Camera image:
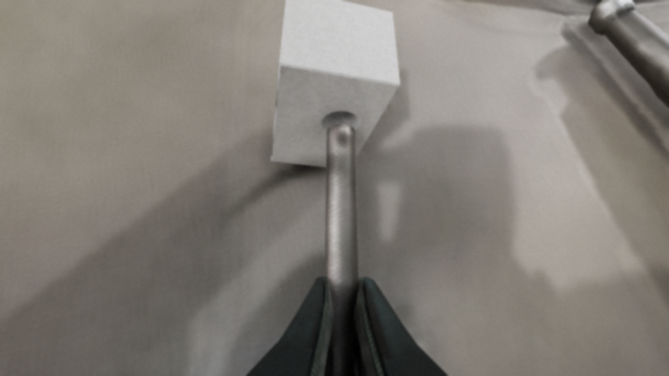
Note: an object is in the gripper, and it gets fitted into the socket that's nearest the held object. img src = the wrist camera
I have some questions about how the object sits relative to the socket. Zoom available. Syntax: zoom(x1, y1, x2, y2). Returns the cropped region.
zoom(240, 50, 420, 230)
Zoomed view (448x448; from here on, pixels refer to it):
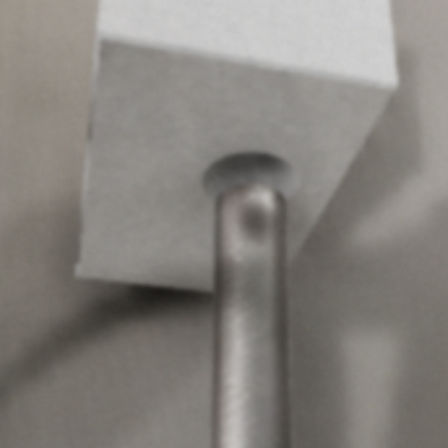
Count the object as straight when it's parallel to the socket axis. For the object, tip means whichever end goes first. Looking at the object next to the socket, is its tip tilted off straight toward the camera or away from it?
Its tip is tilted off toward the camera.
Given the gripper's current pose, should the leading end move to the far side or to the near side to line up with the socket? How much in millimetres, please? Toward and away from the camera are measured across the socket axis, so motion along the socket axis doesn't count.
3.2 mm to the far side
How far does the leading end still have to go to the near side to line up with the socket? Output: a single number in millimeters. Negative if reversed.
-3.2
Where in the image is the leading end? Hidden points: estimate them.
(250, 200)
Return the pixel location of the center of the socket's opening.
(250, 182)
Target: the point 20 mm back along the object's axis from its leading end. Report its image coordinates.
(251, 322)
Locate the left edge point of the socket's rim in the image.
(202, 183)
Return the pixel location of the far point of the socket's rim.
(250, 210)
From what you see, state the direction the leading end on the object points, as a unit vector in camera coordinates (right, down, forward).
[0.00, -0.93, 0.36]
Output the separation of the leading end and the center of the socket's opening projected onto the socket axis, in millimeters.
5.6
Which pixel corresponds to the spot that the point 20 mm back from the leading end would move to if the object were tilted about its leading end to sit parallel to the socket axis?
(251, 319)
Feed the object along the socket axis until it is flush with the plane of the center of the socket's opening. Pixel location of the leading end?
(250, 170)
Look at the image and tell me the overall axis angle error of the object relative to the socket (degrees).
2.6
